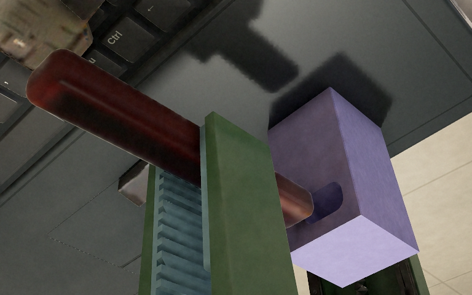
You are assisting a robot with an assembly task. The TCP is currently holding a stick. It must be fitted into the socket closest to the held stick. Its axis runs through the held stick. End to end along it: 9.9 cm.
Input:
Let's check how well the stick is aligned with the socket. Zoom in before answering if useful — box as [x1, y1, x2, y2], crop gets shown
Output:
[240, 165, 370, 295]
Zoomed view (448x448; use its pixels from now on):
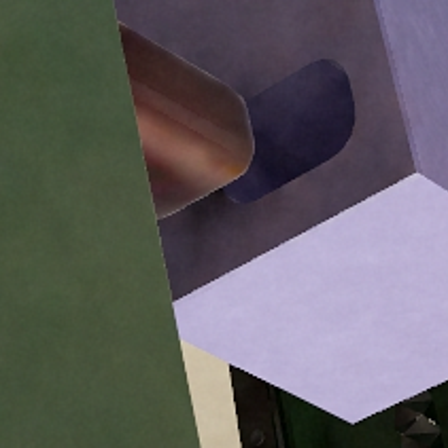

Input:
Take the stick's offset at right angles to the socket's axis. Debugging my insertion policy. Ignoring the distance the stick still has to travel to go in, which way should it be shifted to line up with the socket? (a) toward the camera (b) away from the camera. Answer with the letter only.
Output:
a

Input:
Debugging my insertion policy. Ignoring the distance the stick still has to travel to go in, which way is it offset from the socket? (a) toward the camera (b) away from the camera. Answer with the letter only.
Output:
b
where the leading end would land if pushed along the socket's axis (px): [229, 178]
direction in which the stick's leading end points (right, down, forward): [0.71, 0.42, 0.57]
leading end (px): [205, 164]

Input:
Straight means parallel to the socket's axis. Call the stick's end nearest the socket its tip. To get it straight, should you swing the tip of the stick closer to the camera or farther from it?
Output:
closer

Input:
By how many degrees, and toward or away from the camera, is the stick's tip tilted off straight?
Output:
1.6 degrees, away from the camera.
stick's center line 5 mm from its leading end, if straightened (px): [172, 145]
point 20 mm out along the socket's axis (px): [151, 49]
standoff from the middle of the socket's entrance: 4 mm
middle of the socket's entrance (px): [283, 131]
